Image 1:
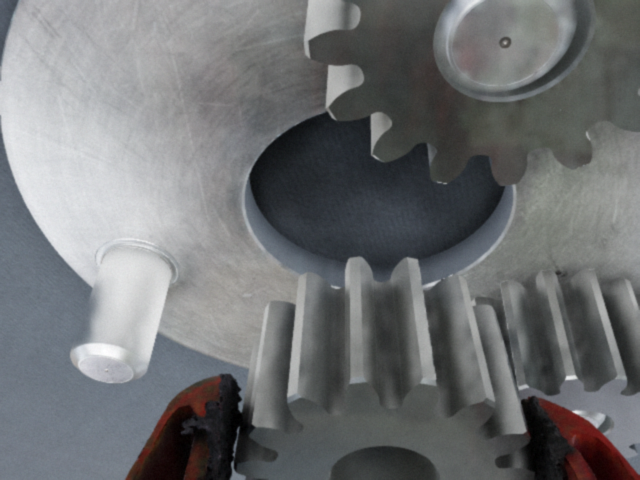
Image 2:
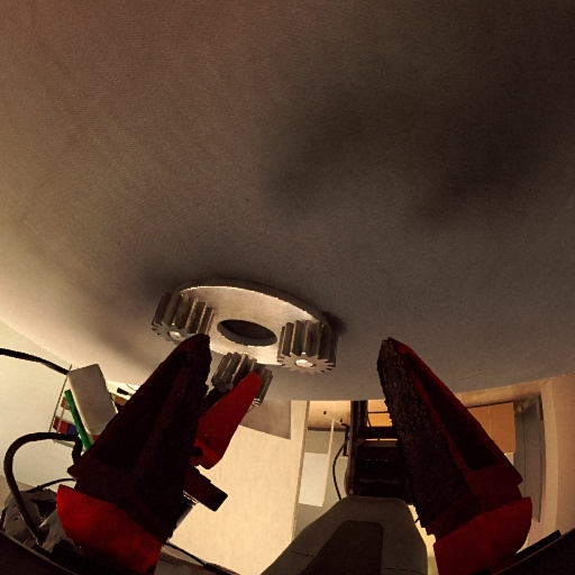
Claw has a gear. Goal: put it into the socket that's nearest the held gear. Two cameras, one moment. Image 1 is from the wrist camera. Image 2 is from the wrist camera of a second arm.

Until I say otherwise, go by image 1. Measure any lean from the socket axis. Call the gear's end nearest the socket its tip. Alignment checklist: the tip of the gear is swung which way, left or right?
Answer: left
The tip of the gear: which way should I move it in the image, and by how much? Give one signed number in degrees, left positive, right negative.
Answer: -2°
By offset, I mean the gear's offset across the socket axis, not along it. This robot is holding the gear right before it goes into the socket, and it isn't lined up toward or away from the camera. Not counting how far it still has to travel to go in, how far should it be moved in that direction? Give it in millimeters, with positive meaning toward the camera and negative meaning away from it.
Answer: +7 mm
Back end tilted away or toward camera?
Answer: toward
